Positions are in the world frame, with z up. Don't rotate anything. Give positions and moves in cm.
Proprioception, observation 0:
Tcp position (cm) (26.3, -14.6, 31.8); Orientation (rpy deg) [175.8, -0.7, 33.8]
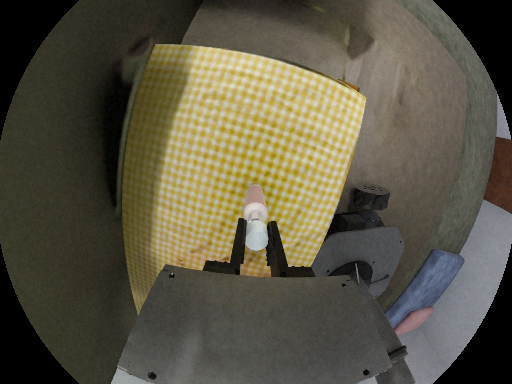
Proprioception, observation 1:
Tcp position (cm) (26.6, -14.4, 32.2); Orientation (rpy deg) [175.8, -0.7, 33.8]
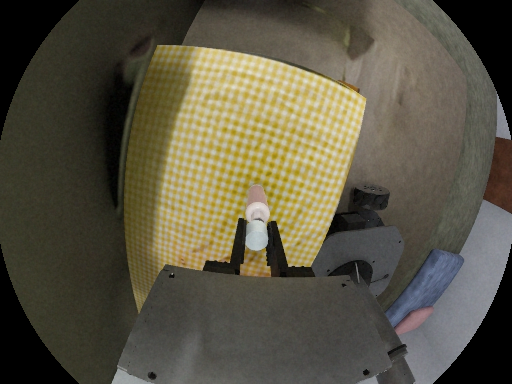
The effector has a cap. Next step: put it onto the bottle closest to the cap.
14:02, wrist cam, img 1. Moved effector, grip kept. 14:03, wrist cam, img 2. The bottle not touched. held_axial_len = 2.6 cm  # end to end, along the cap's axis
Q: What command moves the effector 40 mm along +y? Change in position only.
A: (0.0, 4.0, 0.0)
